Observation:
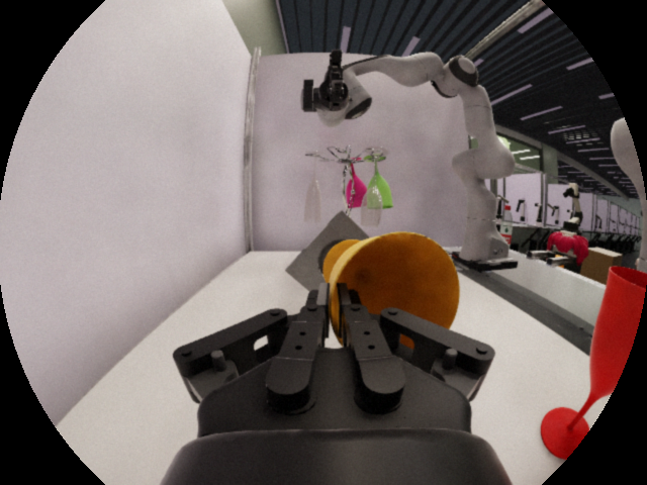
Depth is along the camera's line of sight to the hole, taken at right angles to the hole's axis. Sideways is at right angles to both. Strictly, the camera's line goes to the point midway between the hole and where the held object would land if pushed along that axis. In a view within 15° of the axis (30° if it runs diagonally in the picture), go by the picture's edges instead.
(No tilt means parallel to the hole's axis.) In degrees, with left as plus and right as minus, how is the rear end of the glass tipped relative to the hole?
-5°
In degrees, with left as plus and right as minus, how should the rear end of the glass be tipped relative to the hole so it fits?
+5°
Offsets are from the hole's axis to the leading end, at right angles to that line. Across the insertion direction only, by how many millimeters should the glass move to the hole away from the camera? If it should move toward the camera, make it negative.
+10.9 mm
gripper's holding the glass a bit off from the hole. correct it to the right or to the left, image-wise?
to the left
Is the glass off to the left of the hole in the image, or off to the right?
It's off to the right.
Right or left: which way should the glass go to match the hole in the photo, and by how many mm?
Left, 10.6 mm
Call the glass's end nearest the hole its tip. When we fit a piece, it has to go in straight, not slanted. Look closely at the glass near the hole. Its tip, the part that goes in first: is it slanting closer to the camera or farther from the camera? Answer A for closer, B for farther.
B
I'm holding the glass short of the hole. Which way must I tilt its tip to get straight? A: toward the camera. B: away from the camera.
A
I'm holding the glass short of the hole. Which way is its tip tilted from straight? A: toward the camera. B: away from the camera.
B
